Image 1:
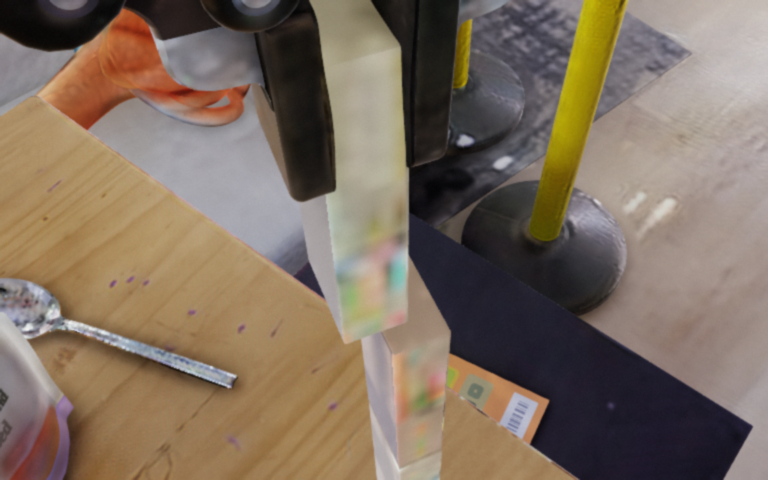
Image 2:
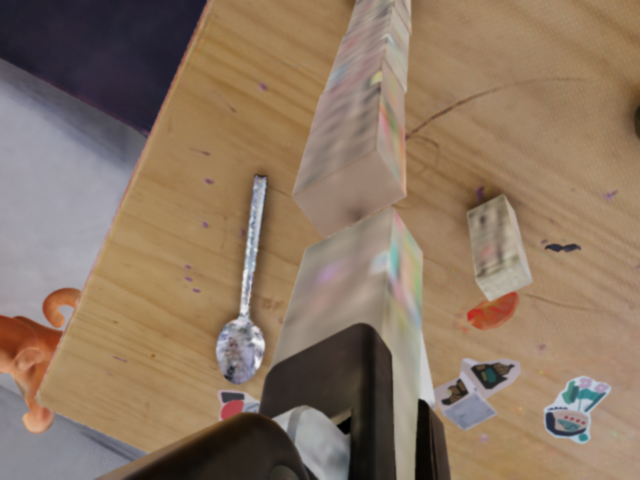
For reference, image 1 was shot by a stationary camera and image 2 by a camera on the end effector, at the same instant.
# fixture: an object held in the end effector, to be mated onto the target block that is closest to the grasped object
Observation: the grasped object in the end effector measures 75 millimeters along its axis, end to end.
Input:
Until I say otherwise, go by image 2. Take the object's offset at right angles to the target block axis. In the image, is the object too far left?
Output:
No

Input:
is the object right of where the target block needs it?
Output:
yes

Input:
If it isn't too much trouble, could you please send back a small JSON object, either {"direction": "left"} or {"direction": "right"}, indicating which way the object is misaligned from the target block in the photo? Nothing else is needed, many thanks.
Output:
{"direction": "right"}

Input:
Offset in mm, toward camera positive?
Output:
-9 mm

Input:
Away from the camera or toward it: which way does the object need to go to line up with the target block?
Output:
toward
